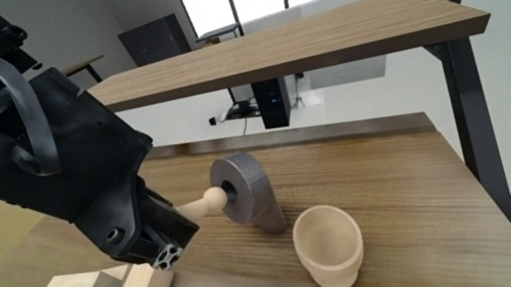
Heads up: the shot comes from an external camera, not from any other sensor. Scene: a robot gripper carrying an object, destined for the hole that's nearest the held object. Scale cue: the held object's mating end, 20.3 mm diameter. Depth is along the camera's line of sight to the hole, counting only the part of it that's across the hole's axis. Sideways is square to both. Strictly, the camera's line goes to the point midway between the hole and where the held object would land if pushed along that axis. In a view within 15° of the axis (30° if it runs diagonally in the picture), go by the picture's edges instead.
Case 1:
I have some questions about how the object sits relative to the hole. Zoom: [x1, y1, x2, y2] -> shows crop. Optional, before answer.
[150, 150, 250, 250]
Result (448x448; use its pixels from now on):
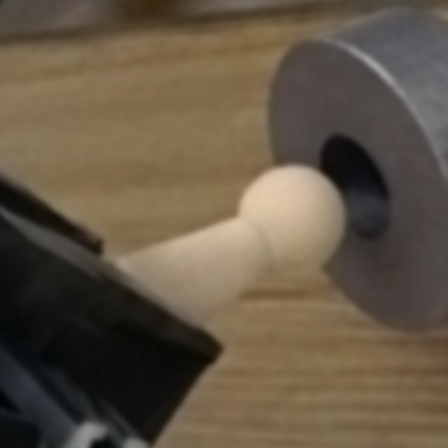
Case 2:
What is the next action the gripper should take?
Tilt the object's rear end 3 degrees toward the top of the picture and 5 degrees further from the camera, pivoting on its leading end. Then slide it straight in.
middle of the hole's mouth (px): x=354, y=188
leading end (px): x=331, y=196
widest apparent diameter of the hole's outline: 114 px
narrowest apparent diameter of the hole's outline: 57 px
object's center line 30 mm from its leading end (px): x=202, y=273
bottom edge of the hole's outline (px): x=378, y=240
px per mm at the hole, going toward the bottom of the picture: 5.0
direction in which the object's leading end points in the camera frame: [0.63, -0.26, 0.73]
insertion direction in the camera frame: [0.70, -0.25, 0.67]
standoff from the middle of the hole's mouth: 5.6 mm
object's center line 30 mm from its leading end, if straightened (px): x=194, y=268
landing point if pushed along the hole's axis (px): x=353, y=185
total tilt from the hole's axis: 6 degrees
